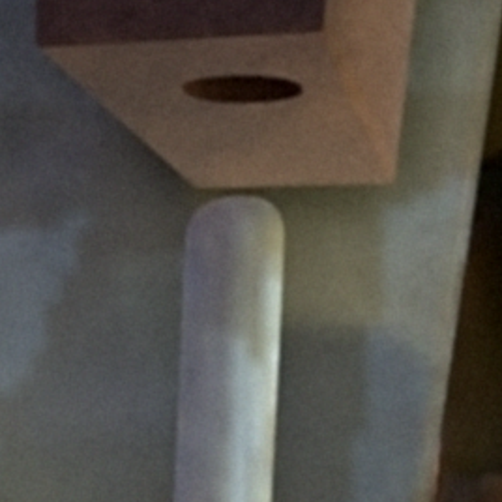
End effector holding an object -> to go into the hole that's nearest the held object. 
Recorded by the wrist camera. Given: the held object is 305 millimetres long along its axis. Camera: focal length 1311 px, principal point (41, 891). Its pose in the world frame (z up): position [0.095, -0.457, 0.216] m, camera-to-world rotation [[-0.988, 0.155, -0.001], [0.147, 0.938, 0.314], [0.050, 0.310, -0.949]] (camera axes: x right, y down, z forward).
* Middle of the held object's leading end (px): (236, 200)
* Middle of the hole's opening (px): (241, 89)
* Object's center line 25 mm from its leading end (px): (227, 429)
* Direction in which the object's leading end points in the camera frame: [0.02, -0.99, -0.15]
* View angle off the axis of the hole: 76°
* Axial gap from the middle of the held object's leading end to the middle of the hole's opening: 10.5 mm
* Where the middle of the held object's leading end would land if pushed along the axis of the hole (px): (245, 95)
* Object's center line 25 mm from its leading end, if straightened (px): (217, 432)

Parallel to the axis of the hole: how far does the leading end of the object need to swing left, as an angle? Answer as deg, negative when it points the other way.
-3

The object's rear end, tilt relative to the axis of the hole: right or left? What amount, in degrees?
Right, 3°

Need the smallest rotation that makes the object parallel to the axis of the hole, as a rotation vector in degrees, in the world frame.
[-9, 2, -1]

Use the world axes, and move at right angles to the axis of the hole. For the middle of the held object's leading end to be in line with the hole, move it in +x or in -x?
+x

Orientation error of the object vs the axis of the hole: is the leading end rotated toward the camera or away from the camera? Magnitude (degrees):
Away, 9°

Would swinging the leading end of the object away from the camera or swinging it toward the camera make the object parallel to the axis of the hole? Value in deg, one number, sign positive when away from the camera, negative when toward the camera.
-9

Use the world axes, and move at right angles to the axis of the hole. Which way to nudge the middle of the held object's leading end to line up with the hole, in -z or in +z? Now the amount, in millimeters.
+z, 2.2 mm

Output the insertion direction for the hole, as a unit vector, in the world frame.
[-0.19, -0.98, 0.00]

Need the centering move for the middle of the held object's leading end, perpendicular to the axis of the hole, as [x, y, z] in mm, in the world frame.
[0.8, -0.2, 2.2]
